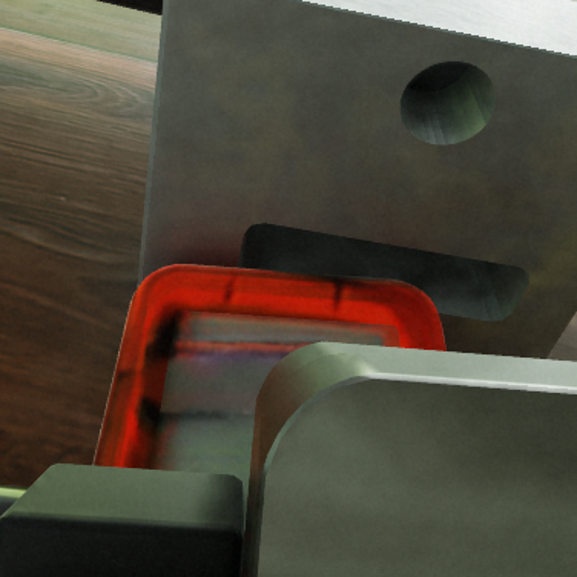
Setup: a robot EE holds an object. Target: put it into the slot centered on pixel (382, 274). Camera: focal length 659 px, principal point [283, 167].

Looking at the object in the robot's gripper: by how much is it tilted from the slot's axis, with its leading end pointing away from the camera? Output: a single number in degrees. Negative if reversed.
-9
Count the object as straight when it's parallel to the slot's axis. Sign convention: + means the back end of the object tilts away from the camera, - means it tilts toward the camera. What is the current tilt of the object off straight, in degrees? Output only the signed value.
+9
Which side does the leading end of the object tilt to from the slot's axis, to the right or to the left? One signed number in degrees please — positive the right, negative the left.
0
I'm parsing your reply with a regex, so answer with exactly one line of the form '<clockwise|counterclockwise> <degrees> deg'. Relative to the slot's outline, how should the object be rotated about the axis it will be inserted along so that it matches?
clockwise 6 deg
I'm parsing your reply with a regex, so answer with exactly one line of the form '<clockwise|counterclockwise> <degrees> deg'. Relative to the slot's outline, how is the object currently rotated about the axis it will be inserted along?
counterclockwise 6 deg
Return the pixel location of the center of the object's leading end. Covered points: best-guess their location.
[286, 288]
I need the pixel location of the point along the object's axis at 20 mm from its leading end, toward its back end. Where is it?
[284, 351]
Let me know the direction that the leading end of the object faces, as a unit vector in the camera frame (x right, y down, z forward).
[0.02, -0.68, 0.73]
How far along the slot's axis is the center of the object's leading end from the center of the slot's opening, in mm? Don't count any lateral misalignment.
5.0 mm
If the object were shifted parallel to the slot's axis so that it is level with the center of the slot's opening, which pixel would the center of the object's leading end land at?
[287, 275]
